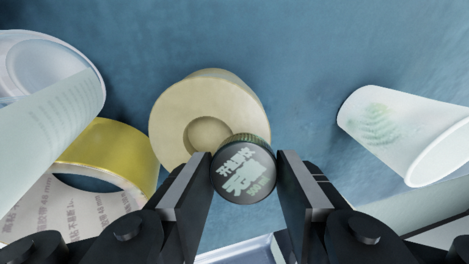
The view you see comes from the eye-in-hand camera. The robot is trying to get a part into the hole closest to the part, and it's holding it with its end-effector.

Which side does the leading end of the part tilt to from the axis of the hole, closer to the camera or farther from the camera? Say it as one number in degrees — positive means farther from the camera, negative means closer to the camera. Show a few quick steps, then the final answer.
If it were straight, the part would be seen about 32° from end-on
It's seen about 22° from end-on
Its back end leans 32 - 22 = 10° closer to the camera, so its leading end points farther from the camera
So: 10
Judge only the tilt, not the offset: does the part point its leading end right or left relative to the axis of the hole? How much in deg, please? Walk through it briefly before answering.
Leading end at [244, 161]
10 mm back along its center line: [244, 169]
If it were straight, that would be at [244, 173]
The difference has a component of 1.0 px left
At about 2.16 px/mm, that's 1.0 / 2.16 = 0.5 mm
Its back end leans asin(0.5 / 10) = 3° that way, so its leading end points right
So: right, 3 degrees
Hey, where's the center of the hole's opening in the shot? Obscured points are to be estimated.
[208, 141]
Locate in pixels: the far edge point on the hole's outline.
[204, 162]
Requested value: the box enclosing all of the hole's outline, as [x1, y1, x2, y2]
[182, 116, 234, 163]
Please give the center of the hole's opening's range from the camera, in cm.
10.6 cm
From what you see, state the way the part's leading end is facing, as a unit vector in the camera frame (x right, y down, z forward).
[0.07, -0.21, 0.98]
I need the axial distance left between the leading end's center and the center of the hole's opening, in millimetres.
18.6 mm
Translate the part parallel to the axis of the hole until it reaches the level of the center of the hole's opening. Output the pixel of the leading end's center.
[244, 145]
